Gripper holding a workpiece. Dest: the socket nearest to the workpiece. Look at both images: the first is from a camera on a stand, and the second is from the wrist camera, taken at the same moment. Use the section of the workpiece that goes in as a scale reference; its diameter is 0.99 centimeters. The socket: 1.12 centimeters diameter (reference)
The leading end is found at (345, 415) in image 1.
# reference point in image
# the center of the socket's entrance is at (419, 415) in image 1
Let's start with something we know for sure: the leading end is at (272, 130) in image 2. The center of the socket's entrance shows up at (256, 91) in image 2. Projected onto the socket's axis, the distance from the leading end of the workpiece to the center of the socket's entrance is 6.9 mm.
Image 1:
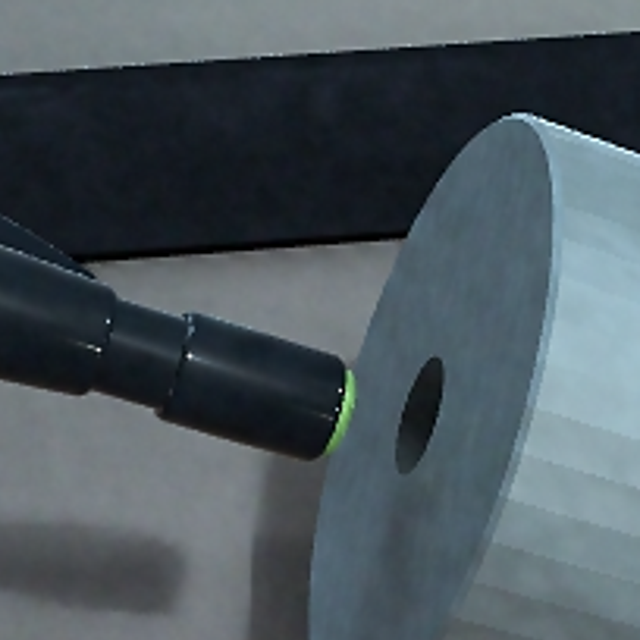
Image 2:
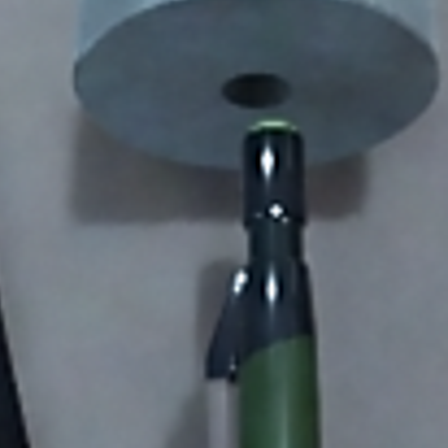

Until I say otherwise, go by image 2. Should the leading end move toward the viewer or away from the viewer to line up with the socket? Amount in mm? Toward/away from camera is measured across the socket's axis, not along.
0.0 mm
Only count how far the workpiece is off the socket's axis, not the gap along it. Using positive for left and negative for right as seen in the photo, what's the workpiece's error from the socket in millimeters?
-2.3 mm
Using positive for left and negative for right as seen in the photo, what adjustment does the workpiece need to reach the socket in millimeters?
+2.3 mm
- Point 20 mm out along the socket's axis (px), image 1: (206, 351)
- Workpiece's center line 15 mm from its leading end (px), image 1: (181, 367)
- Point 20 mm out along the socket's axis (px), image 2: (258, 209)
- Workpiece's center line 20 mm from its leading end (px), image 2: (275, 253)
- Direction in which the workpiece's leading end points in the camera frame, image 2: [-0.02, -0.95, 0.32]
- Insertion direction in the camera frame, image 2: [-0.02, -0.95, 0.32]
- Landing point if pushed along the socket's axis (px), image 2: (271, 90)
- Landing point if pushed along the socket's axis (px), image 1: (417, 437)
